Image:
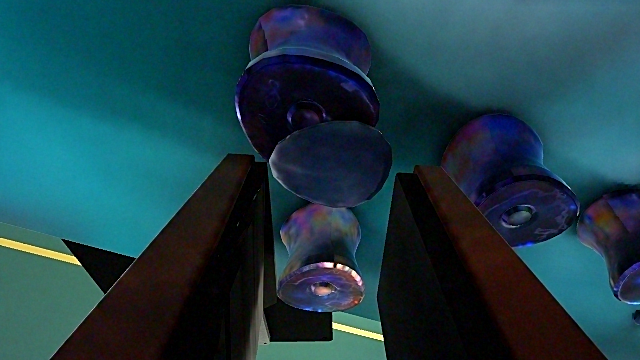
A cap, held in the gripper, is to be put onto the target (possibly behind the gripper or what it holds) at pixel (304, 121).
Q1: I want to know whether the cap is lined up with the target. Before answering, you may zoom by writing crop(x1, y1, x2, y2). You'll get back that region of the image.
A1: crop(170, 0, 470, 300)
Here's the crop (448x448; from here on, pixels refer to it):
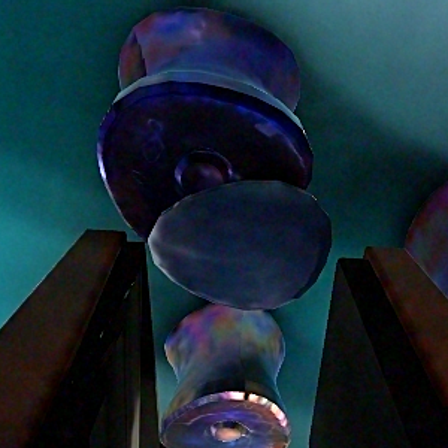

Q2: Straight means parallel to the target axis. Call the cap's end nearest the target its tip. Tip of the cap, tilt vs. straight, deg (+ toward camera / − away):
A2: 4°

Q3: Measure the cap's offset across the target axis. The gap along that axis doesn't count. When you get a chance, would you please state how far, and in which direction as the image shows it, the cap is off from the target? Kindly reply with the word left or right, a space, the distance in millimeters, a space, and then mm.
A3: right 4.8 mm

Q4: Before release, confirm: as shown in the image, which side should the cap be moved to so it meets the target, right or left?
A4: Left

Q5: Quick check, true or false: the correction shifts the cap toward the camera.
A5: True

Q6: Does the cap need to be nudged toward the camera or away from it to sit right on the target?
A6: Toward it
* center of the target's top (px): (201, 181)
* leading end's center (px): (243, 246)
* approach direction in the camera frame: [0.01, -0.69, 0.73]
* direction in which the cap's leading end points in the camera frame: [0.03, -0.74, 0.67]
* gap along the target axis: 3.4 mm
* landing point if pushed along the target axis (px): (243, 226)
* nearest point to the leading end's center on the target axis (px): (200, 200)
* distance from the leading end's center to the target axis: 7.9 mm
